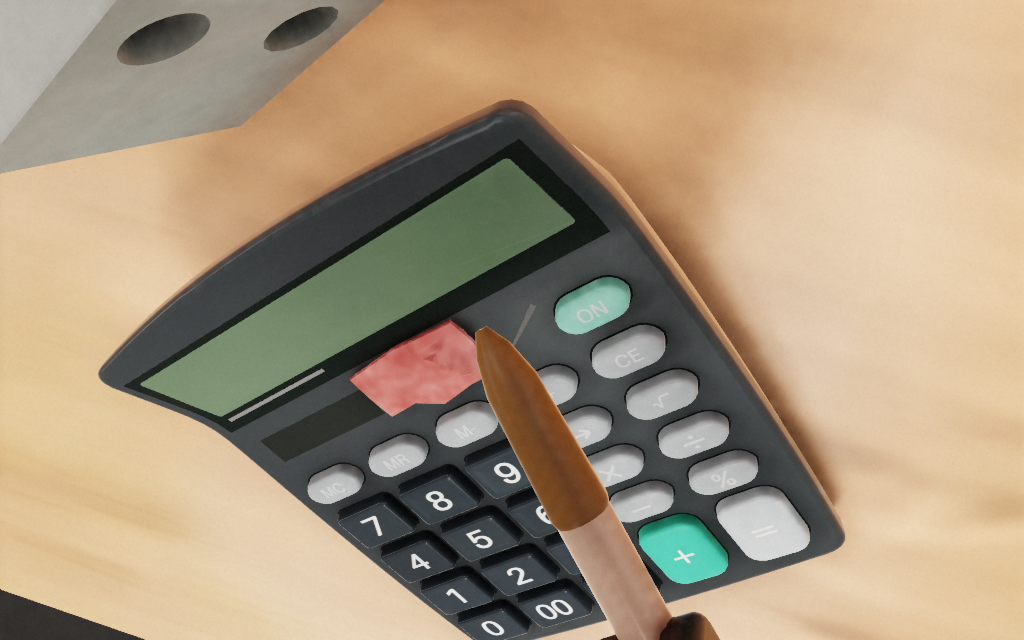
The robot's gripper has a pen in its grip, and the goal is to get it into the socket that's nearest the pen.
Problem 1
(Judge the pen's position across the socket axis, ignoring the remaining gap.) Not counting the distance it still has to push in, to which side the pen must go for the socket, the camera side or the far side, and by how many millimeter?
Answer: To the far side, 4 mm.

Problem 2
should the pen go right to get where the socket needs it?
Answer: no
